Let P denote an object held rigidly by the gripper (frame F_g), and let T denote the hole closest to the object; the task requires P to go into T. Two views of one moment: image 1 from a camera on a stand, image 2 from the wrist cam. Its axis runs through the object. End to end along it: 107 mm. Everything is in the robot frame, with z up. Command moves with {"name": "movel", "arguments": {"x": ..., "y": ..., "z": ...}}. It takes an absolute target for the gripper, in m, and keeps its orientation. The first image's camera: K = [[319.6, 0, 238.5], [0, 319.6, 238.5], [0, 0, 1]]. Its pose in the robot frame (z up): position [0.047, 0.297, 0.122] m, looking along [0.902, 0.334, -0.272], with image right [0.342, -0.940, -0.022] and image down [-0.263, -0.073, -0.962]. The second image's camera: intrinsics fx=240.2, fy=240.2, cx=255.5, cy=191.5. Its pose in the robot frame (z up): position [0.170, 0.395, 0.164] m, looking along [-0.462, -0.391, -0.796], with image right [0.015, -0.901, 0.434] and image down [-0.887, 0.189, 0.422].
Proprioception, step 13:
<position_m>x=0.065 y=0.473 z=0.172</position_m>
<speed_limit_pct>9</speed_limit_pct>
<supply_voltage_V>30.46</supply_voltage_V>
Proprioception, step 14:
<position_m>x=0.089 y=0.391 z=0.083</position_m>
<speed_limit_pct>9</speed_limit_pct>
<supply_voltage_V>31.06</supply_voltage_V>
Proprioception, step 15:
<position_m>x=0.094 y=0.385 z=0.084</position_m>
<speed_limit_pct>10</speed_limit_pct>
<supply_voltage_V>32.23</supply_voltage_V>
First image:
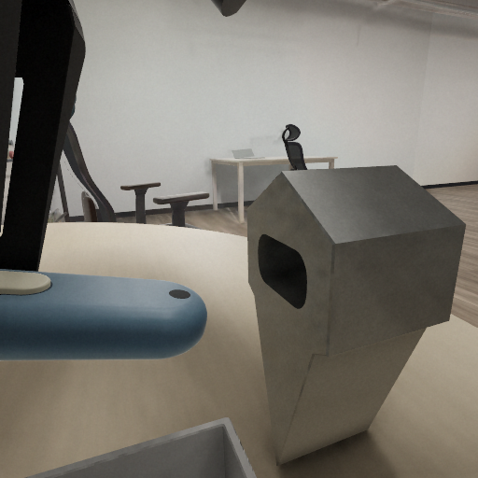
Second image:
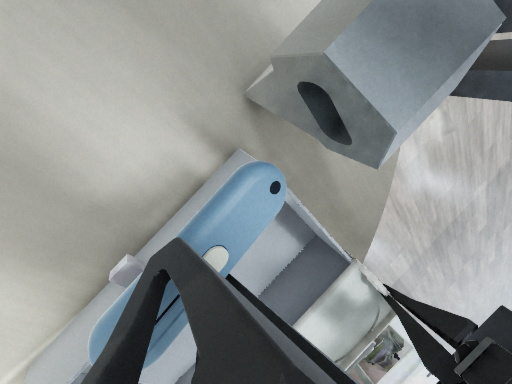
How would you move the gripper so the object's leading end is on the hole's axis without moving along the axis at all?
{"name": "movel", "arguments": {"x": 0.100, "y": 0.390, "z": 0.093}}
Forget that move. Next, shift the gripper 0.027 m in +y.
{"name": "movel", "arguments": {"x": 0.094, "y": 0.412, "z": 0.084}}
